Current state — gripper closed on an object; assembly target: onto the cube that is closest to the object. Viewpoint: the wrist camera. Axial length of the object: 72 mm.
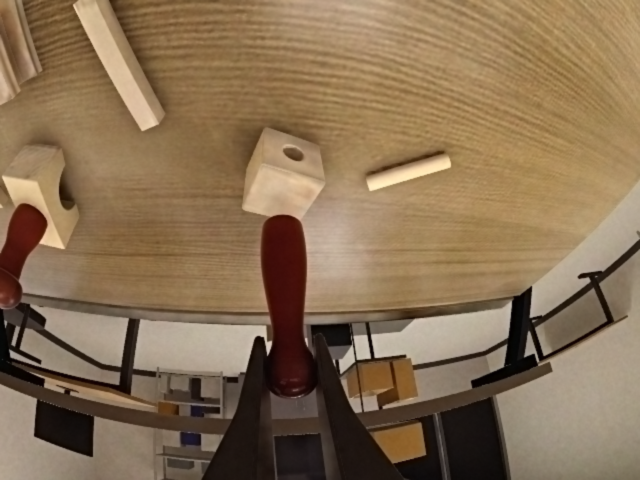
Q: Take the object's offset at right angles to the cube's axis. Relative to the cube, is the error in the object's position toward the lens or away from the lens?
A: Away from the lens
